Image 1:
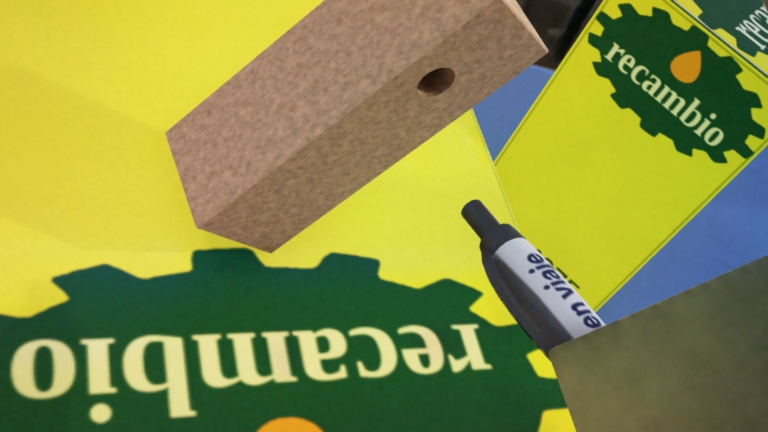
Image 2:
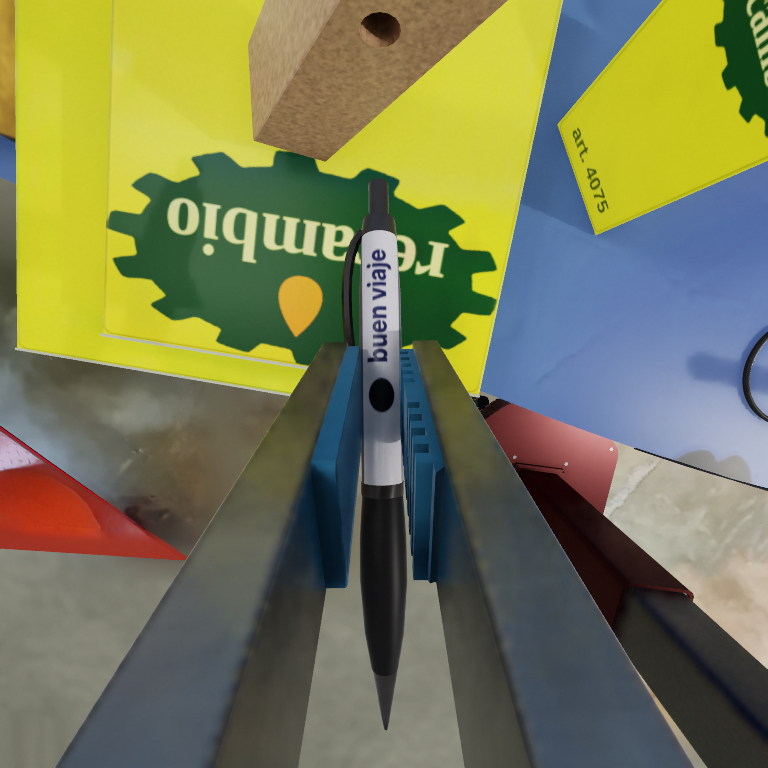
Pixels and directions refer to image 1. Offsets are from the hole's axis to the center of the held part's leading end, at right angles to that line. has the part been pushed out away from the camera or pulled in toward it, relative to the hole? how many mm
pushed out away from the camera, 6.2 mm
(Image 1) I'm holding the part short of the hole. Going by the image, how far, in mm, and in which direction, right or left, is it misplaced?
6.2 mm, left
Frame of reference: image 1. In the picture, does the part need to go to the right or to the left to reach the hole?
It needs to go to the right.
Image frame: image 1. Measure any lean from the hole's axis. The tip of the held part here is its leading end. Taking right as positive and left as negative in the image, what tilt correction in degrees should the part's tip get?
10°
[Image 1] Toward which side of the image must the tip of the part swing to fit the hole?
Right
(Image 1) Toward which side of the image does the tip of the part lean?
Left
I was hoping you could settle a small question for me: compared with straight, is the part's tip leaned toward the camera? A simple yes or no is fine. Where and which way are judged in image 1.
No
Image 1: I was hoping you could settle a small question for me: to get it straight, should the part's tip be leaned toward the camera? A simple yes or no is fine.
Yes
